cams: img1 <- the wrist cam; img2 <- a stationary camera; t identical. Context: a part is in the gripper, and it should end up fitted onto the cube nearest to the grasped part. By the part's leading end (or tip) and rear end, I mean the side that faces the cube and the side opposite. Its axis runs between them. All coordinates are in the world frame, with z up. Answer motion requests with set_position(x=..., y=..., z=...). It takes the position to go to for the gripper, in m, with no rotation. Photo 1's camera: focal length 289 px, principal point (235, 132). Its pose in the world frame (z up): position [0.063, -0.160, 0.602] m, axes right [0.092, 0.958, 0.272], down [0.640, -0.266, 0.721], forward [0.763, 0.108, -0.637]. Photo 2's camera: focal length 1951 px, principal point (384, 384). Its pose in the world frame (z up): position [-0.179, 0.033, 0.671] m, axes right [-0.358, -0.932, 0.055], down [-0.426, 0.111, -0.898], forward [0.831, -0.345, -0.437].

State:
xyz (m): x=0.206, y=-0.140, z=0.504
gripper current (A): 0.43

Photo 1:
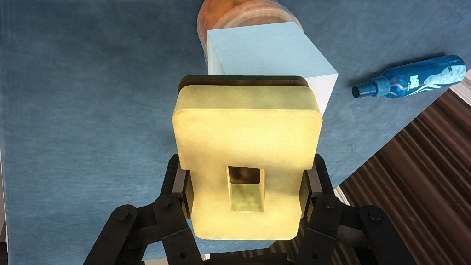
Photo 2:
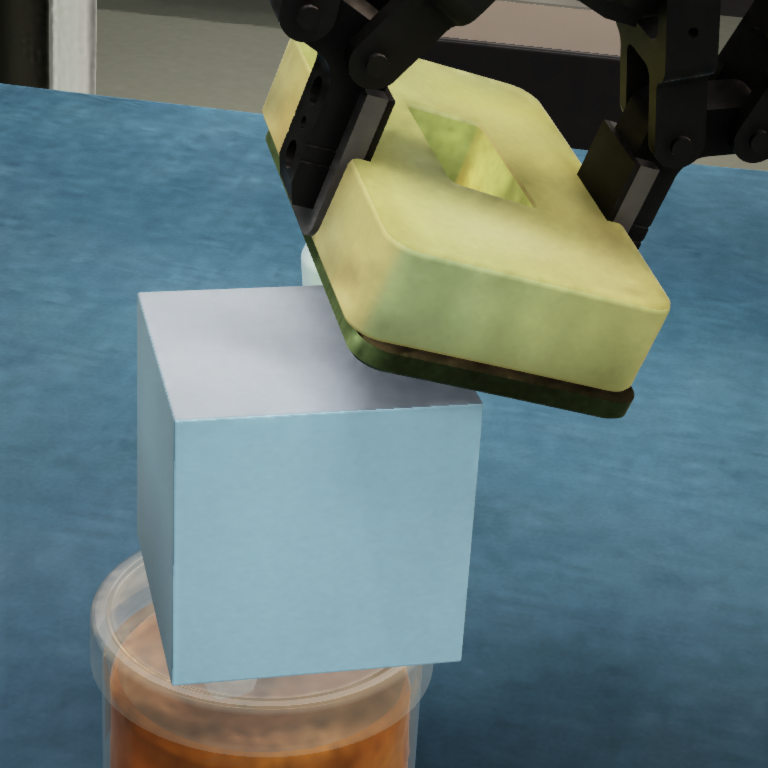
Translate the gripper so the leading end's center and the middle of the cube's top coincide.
set_position(x=0.209, y=-0.109, z=0.486)
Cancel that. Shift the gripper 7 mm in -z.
set_position(x=0.206, y=-0.140, z=0.497)
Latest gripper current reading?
0.43 A
